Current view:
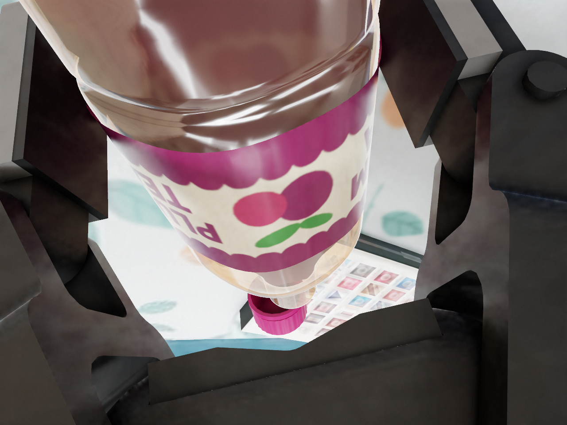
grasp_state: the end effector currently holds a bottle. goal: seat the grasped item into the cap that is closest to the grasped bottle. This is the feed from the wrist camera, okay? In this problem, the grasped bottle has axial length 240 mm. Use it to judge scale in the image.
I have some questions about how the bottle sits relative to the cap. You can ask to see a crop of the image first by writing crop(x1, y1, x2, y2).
crop(130, 90, 430, 390)
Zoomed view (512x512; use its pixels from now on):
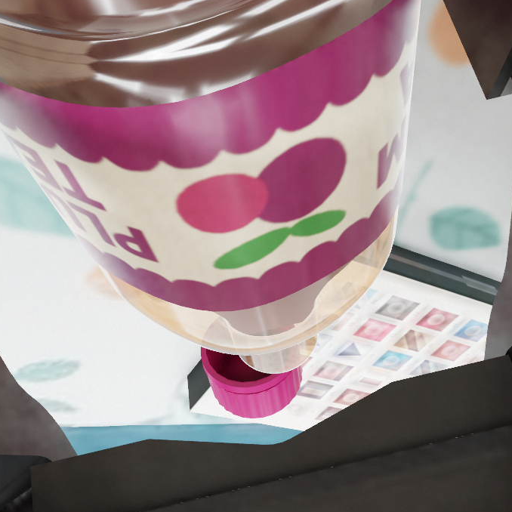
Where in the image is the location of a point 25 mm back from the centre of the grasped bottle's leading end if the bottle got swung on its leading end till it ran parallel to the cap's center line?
(263, 276)
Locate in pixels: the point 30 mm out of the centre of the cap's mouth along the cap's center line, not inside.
(231, 280)
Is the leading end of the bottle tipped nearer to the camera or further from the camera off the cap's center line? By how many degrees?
12° further
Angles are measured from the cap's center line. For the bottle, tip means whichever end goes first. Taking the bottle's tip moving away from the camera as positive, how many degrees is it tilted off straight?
12°
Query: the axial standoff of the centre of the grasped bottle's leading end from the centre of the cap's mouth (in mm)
9.4
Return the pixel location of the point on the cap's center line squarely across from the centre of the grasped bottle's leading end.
(243, 325)
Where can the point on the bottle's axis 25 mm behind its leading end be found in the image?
(265, 292)
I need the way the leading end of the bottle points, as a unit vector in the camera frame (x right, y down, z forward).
[0.12, 0.58, 0.81]
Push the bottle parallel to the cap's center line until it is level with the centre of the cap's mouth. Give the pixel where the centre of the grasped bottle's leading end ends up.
(279, 350)
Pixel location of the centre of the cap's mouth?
(248, 343)
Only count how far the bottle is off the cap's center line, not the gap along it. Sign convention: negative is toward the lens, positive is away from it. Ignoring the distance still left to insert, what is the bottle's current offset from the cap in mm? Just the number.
-5.3
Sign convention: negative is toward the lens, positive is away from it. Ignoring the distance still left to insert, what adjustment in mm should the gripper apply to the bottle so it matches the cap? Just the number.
5.3
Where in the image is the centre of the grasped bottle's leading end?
(275, 332)
